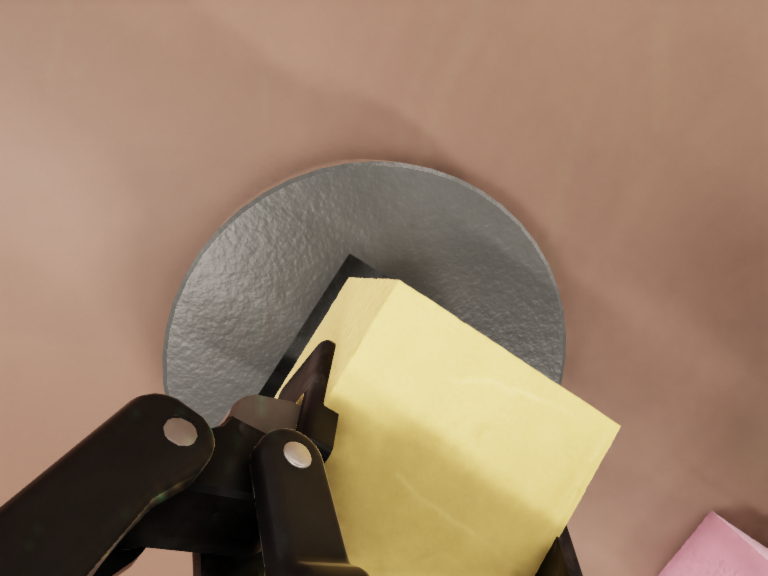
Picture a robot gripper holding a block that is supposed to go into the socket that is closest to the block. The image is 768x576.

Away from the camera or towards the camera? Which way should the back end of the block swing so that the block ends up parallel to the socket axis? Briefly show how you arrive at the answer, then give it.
Leading end at [381, 410]
50 mm back along its center line: [432, 463]
If it were straight, that would be at [417, 510]
The difference has a component of 33.8 px towards the camera
At about 3.78 px/mm, that's 33.8 / 3.78 = 8.9 mm
Its back end leans asin(8.9 / 50) = 10° that way, so its leading end points away from the camera
Final answer: away
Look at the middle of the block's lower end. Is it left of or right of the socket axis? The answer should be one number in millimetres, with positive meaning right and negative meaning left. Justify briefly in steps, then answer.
Leading end at [381, 410], socket at [376, 370]
Gap along the axis ≈ 31.1 mm
Pushed straight in, it lands at [367, 371]
Its miss has a component of 9.3 px left
Scale that way ≈ 2.73 px/mm
Offset = 9.3 / 2.73 = 3.4 mm
Final answer: -3.4
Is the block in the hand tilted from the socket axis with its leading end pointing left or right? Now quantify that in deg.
left, 8°
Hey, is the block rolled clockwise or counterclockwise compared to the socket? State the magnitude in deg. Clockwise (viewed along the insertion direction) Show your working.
Across its leading end, its midline runs from [330, 495] to [430, 328]
Matched to the socket, that would run from [332, 495] to [428, 327]
So it's rolled about 1° clockwise
Final answer: clockwise, 1°
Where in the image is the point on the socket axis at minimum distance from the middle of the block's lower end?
[392, 408]
